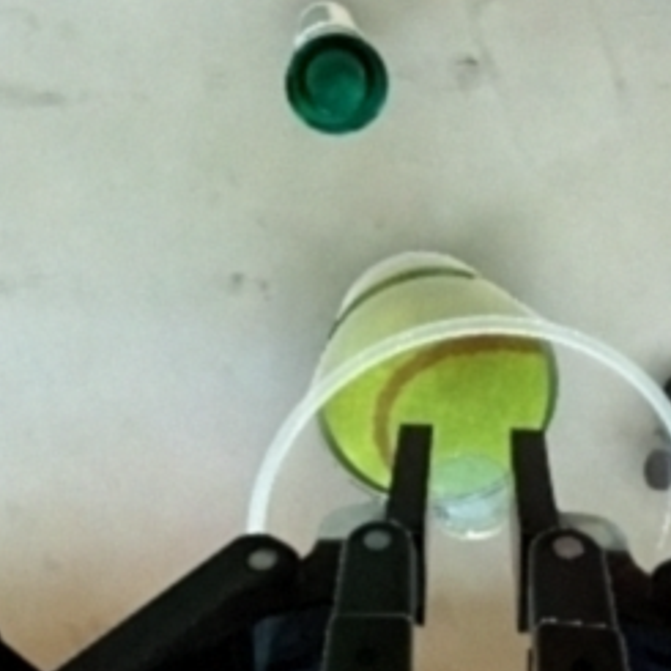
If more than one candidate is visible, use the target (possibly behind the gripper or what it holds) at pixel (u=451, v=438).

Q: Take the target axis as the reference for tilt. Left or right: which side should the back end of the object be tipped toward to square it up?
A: Right
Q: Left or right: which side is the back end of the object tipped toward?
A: Left
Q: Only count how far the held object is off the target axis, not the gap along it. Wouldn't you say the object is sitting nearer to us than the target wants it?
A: Yes
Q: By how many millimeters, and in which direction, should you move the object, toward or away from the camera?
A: 3 mm away from the camera
